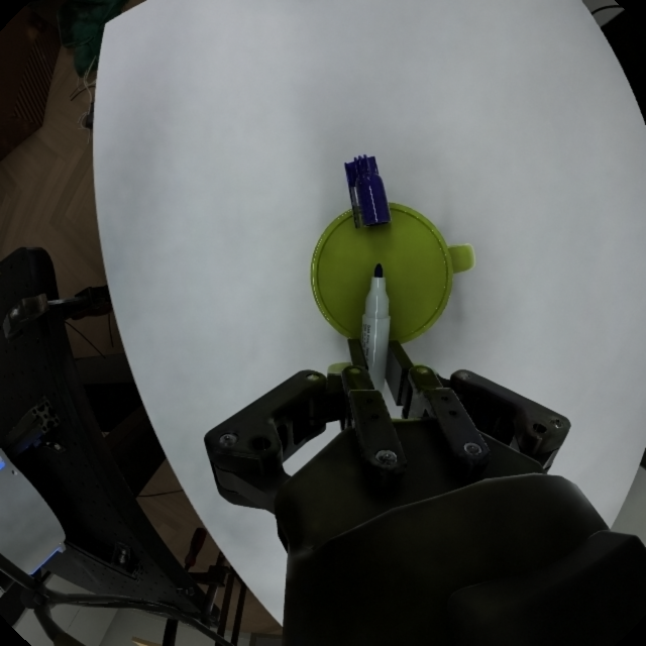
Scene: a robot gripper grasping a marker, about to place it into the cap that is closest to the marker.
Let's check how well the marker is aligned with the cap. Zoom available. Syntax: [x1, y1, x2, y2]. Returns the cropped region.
[310, 200, 430, 320]
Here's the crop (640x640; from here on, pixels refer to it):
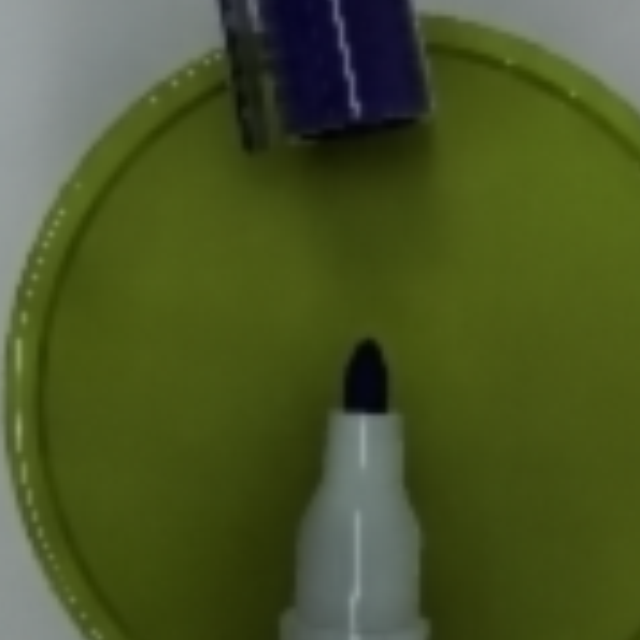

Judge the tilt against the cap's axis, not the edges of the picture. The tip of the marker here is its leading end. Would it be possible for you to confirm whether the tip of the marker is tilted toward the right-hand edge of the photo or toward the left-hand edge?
It is tilted toward the right-hand edge.

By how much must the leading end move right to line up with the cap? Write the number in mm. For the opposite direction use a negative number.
+3.0

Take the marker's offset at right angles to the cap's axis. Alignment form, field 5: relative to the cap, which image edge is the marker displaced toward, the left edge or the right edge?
Left edge

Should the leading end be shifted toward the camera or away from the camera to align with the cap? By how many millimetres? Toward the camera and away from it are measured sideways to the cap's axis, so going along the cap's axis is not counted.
Hard to tell from this view: somewhere between 7.0 mm toward and 16.0 mm away. A closer look or another angle would help.

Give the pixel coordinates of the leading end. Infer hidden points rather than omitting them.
[368, 337]

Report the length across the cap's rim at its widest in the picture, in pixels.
131 px

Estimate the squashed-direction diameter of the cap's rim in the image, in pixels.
13 px

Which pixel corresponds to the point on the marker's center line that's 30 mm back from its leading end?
[354, 632]

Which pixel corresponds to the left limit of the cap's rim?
[295, 139]

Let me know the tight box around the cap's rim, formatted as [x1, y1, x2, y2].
[295, 116, 425, 141]

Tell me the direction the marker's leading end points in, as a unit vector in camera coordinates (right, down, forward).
[0.02, -0.98, -0.21]

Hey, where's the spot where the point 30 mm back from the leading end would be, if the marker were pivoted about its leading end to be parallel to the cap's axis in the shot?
[414, 628]

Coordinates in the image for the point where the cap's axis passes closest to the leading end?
[397, 332]

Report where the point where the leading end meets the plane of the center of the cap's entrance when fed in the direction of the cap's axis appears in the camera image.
[330, 133]
